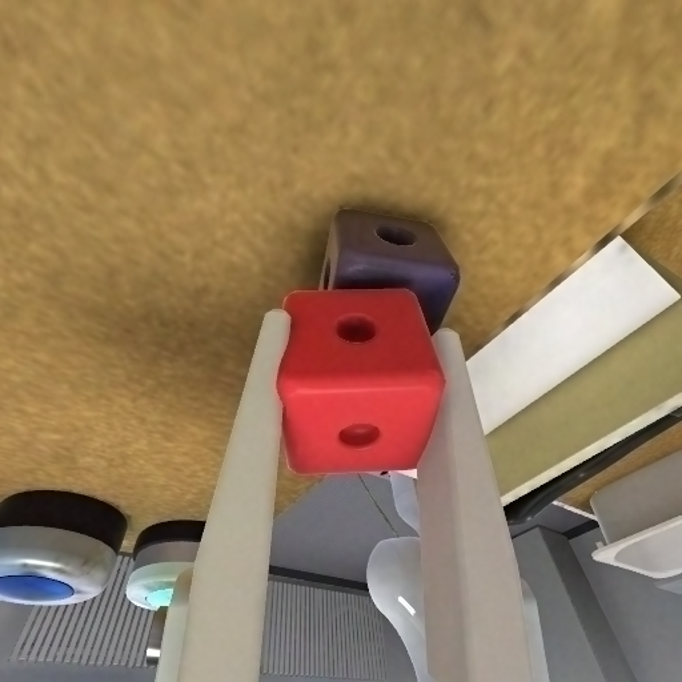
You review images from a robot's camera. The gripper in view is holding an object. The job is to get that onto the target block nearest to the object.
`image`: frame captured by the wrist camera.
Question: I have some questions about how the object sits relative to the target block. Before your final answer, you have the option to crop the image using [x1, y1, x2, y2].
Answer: [210, 200, 550, 540]
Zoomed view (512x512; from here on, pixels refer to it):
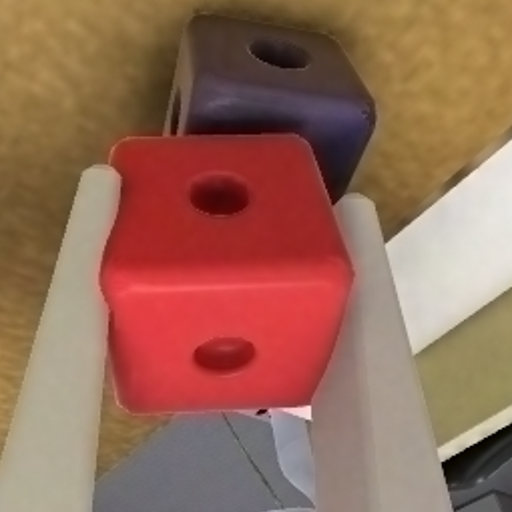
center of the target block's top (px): [268, 177]
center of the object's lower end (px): [207, 204]
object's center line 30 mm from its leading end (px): [222, 338]
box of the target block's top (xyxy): [167, 86, 384, 249]
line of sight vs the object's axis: 41°
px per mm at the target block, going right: 5.4
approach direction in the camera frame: [-0.06, -0.65, 0.76]
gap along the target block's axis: 3.6 mm
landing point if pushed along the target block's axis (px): [206, 192]
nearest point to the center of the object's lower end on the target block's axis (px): [271, 189]
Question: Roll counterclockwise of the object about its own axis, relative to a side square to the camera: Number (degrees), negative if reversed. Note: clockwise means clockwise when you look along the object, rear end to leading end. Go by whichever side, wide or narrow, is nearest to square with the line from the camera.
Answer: -6
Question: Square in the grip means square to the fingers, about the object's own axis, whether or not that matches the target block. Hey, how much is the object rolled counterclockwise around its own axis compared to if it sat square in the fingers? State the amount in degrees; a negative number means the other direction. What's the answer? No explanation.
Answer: 9
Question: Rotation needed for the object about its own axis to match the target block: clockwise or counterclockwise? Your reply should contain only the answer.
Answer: clockwise
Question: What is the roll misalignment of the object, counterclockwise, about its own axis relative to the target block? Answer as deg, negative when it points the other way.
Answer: 11
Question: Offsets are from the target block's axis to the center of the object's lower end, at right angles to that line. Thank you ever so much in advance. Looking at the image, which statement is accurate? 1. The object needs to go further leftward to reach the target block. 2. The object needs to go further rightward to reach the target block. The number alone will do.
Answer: 2
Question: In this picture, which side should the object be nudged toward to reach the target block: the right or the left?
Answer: It should be nudged toward the right.
